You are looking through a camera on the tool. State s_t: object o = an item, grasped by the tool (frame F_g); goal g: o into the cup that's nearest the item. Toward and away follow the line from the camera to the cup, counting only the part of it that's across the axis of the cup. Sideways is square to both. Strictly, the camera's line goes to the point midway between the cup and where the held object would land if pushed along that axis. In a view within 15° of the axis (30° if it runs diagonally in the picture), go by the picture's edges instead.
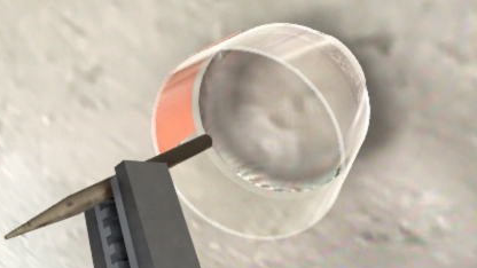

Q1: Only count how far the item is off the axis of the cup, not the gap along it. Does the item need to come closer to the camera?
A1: Yes.
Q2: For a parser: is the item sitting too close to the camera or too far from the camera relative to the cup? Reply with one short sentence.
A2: It is too far from the camera.
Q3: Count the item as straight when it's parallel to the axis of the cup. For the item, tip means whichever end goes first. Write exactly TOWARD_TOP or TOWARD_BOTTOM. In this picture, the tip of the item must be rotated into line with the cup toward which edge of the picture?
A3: TOWARD_TOP
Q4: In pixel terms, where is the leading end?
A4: (206, 141)
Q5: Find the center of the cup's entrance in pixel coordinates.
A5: (239, 148)
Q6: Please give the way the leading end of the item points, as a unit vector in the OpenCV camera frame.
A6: [0.53, -0.22, 0.82]
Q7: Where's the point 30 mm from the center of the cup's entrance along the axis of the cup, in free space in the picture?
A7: (186, 199)
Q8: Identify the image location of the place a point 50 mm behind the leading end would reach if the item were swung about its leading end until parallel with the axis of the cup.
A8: (94, 233)
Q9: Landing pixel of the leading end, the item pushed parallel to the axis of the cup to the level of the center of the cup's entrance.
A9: (209, 139)
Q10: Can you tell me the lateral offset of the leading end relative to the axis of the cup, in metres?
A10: 0.0097 m
